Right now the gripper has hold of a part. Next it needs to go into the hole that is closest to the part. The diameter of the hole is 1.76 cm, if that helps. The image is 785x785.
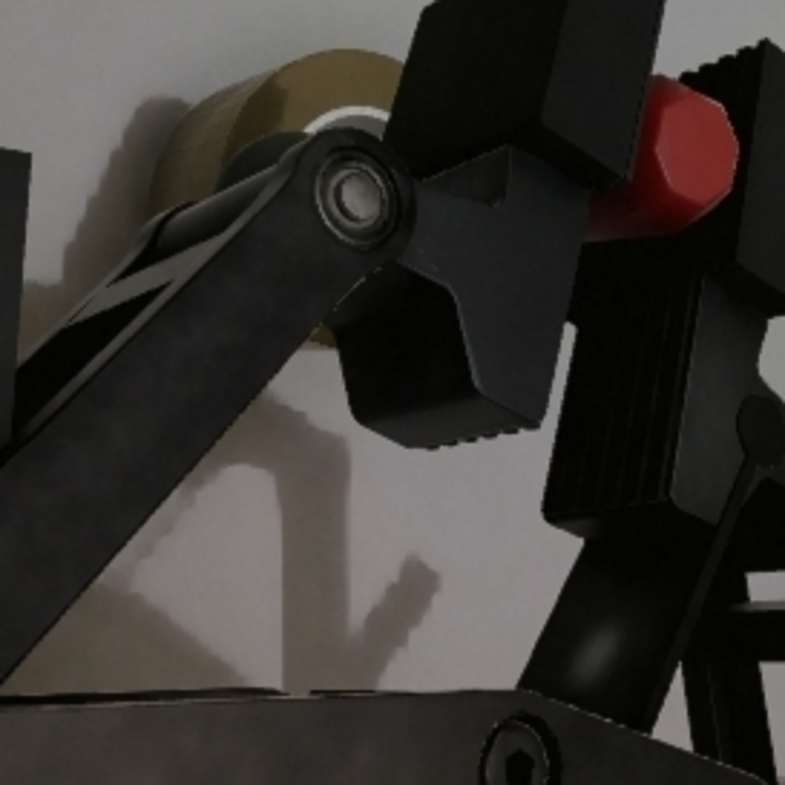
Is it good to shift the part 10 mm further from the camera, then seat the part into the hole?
Yes. It's already straight, so go ahead.
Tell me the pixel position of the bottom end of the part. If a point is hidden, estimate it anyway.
(285, 214)
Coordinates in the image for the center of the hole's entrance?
(365, 197)
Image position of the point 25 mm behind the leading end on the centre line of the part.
(416, 193)
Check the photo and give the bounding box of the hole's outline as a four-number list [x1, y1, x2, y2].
[288, 114, 436, 281]
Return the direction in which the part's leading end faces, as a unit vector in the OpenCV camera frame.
[-0.60, 0.11, 0.79]
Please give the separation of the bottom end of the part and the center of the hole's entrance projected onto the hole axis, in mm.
2
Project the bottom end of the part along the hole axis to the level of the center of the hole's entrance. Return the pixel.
(278, 215)
